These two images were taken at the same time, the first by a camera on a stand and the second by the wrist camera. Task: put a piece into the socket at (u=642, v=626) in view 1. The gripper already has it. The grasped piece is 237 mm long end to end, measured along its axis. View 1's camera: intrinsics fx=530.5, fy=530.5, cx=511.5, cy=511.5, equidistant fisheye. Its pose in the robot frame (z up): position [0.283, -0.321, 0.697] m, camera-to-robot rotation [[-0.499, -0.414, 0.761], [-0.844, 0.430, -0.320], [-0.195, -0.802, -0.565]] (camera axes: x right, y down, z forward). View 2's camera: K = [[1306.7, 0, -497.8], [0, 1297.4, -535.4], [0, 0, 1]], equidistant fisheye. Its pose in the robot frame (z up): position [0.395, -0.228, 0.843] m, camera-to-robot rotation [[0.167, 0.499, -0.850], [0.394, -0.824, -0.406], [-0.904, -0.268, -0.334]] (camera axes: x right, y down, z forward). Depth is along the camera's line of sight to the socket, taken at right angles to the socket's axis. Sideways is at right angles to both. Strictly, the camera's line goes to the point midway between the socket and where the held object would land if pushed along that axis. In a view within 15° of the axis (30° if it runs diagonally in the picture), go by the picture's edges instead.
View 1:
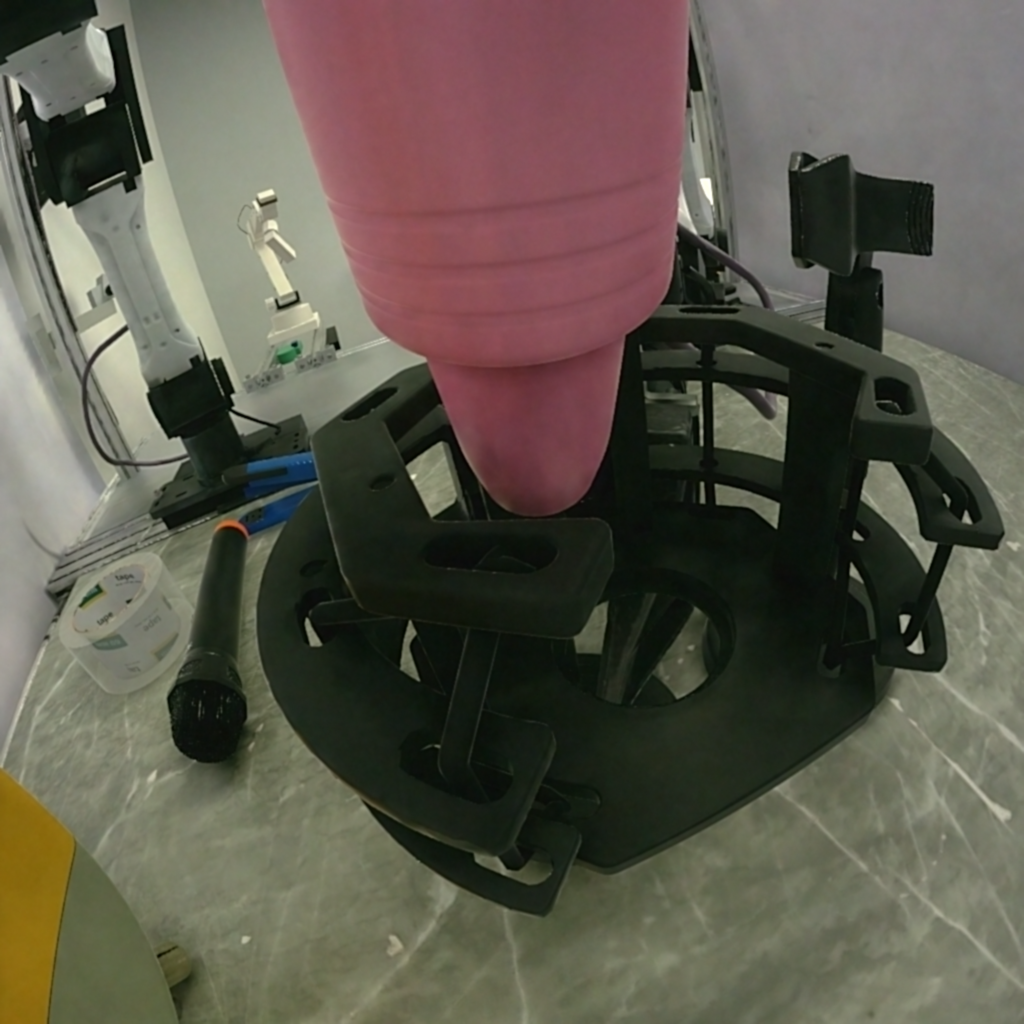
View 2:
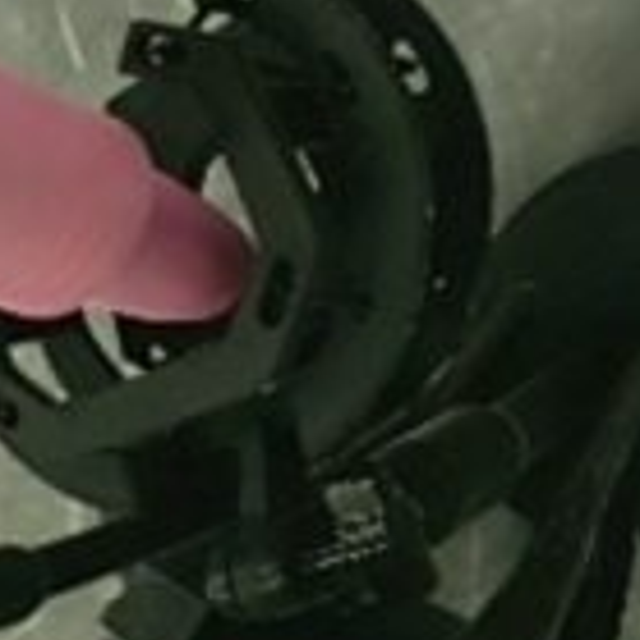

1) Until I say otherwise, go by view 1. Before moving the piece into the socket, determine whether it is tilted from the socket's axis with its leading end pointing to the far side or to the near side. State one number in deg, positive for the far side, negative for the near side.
21
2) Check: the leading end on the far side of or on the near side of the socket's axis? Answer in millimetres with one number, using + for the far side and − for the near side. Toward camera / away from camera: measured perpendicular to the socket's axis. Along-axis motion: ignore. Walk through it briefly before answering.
View 1: leading end at [539, 475], socket at [642, 626]
View 2: leading end at [217, 273], socket at [244, 210]
Let g be the gap along the axis, d the offset away from view 1's camera, and s the offset to the right in view 1
s ≈ -13.3 mm
In view 1 it looks 23.5 mm out along the axis: 0.66 g + 0.75 d + 0.08 s = 23.5
In view 2 it looks 9.7 mm across the axis (down is positive): 0.99 d - 0.12 s = 9.7
Solving: g = 27.9 mm, d = 8.2 mm
=> 8.2
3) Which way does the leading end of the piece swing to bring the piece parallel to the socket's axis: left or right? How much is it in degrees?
right, 5°
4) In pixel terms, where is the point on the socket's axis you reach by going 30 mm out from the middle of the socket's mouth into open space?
[632, 480]
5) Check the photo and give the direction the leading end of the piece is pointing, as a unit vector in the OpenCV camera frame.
[0.11, 0.55, 0.83]
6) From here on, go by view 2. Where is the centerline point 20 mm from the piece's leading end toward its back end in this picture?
[139, 244]
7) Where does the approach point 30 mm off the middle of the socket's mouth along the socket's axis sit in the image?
[146, 228]
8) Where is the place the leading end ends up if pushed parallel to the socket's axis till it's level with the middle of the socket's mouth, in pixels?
[305, 249]
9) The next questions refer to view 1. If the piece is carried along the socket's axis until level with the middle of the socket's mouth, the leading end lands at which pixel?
[564, 602]
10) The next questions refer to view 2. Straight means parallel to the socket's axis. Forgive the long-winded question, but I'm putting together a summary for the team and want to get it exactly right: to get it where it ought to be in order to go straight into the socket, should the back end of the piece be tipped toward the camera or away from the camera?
Toward
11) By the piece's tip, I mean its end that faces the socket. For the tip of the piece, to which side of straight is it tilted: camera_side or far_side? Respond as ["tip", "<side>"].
["tip", "camera_side"]
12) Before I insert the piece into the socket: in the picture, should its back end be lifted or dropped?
Dropped
